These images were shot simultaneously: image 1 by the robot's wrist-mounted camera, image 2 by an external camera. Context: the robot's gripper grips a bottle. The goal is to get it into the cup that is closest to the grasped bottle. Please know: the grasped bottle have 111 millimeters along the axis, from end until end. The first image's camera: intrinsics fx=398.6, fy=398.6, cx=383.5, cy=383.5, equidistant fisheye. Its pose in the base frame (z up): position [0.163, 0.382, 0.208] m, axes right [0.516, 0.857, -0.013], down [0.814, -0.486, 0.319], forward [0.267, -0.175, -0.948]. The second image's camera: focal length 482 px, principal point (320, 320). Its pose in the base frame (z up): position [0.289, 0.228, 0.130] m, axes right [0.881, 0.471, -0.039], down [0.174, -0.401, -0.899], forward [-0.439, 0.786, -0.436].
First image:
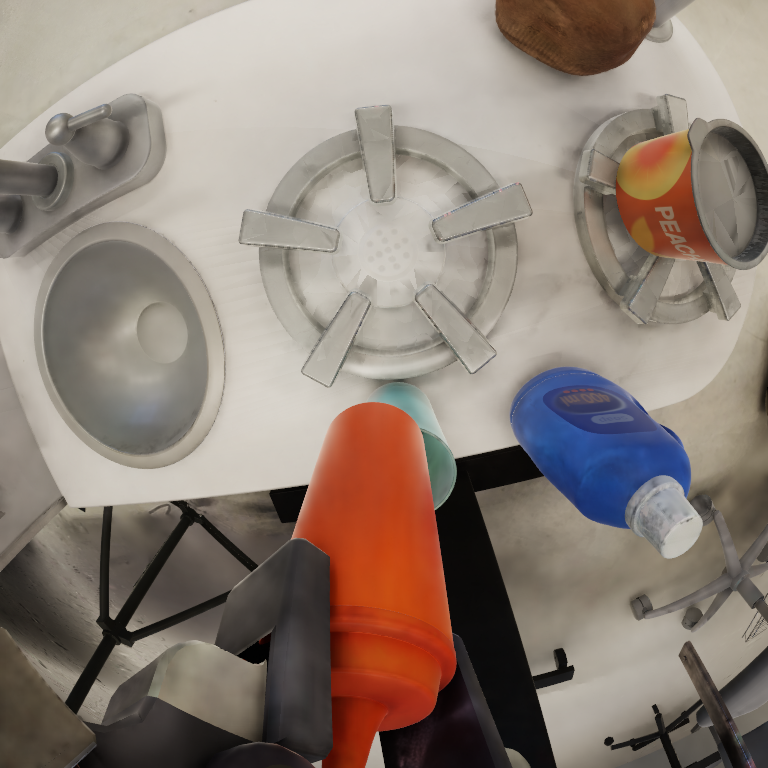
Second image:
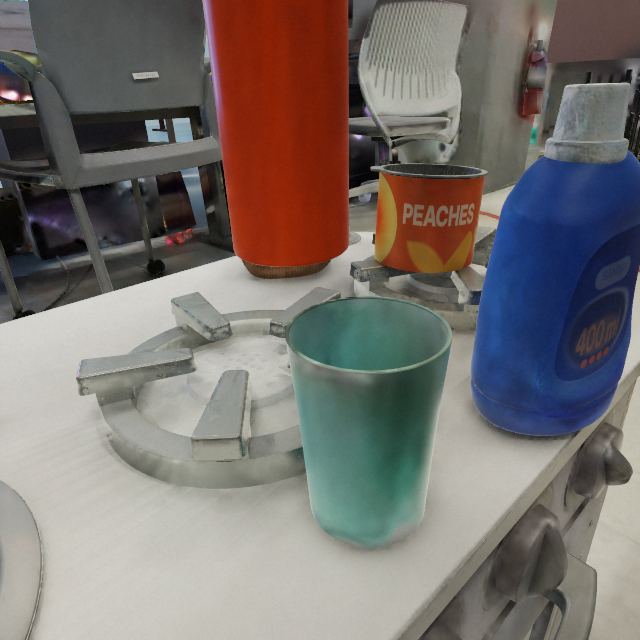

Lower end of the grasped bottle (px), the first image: (374, 446)
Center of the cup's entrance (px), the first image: (400, 477)
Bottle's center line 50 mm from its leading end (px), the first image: (365, 547)
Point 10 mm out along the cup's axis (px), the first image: (401, 490)
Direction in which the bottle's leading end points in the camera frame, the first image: [0.02, -0.34, 0.94]
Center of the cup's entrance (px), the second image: (367, 328)
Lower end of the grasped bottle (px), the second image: (291, 247)
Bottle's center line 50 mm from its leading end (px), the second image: (279, 56)
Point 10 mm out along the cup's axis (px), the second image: (367, 296)
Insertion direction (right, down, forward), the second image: [0.04, 0.90, 0.44]
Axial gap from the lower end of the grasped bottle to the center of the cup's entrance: 19.6 mm
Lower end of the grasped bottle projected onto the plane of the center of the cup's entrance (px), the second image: (295, 307)
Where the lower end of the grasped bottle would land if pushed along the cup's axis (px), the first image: (376, 423)

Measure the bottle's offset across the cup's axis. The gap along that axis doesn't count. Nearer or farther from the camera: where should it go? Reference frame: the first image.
farther

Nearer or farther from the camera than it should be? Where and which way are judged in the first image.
nearer

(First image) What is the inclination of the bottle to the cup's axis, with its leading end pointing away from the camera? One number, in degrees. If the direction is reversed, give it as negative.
-1

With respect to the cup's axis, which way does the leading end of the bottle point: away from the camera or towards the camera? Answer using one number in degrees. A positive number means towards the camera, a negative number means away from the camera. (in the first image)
1
